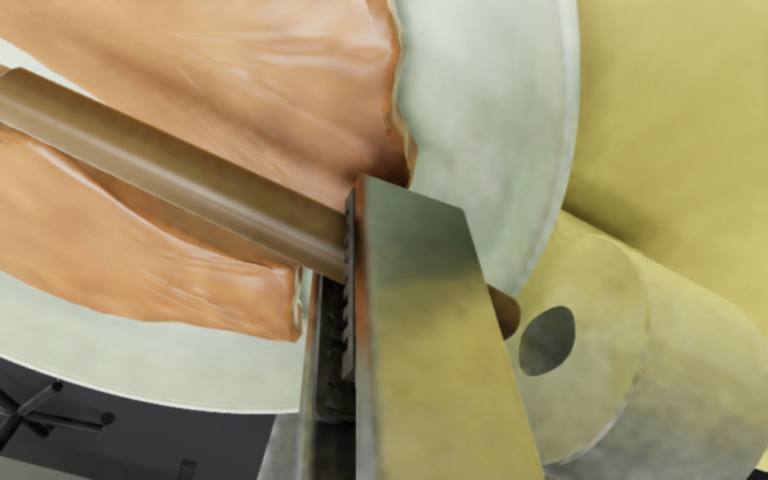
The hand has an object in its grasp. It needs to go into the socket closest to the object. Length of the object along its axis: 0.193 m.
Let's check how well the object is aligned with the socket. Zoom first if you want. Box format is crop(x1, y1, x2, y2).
crop(330, 100, 710, 480)
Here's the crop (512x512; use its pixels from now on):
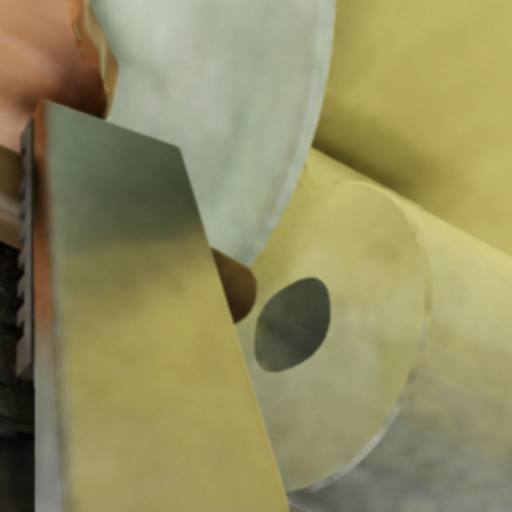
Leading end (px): (240, 304)
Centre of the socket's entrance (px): (289, 324)
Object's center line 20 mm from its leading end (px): (133, 255)
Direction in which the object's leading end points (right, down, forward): [0.88, 0.41, 0.22]
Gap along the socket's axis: 11 mm
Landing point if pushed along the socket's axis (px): (295, 328)
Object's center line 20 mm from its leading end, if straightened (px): (133, 256)
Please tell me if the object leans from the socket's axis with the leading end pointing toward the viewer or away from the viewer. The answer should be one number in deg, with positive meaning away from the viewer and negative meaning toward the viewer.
0
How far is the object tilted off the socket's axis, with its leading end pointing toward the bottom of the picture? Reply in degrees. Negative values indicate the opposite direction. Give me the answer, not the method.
0
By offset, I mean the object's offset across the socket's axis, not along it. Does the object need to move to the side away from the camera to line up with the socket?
Yes
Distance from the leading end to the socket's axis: 2 mm
